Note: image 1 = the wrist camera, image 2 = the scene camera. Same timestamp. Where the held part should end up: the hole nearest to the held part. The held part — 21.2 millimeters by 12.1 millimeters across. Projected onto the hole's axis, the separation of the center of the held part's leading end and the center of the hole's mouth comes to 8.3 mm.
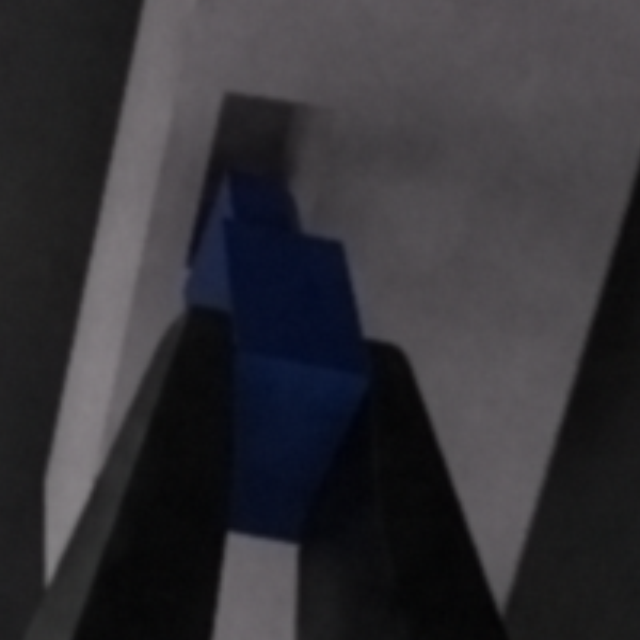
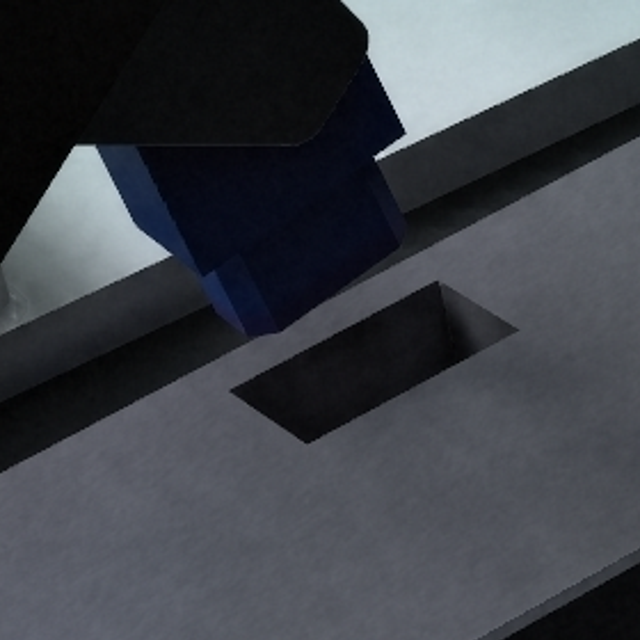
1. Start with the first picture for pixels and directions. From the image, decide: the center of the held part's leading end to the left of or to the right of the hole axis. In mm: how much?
3.5 mm left
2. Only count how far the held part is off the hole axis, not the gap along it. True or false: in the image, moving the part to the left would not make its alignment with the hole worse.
False
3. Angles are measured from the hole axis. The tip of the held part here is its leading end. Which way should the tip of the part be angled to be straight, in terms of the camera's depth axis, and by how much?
Away from the camera, 9°
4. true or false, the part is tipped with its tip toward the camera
true
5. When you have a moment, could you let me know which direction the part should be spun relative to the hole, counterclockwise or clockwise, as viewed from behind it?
Counterclockwise
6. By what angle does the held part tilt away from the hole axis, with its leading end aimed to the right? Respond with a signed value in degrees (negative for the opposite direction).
+6
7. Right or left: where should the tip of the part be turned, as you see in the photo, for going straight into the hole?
left
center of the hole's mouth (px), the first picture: (260, 189)
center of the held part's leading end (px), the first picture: (241, 238)
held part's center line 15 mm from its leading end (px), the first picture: (255, 348)
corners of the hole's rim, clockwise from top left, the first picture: (224, 91), (337, 108), (294, 283), (184, 268)
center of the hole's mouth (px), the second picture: (373, 360)
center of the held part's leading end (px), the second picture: (317, 273)
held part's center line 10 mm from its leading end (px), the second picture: (272, 183)
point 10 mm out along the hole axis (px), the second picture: (348, 261)
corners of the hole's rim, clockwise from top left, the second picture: (227, 391), (437, 279), (520, 330), (307, 444)
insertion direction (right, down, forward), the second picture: [0.19, 0.82, 0.54]
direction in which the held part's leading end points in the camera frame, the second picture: [0.35, 0.73, 0.59]
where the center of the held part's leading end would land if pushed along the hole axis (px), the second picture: (338, 355)
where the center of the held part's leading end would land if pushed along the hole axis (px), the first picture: (229, 197)
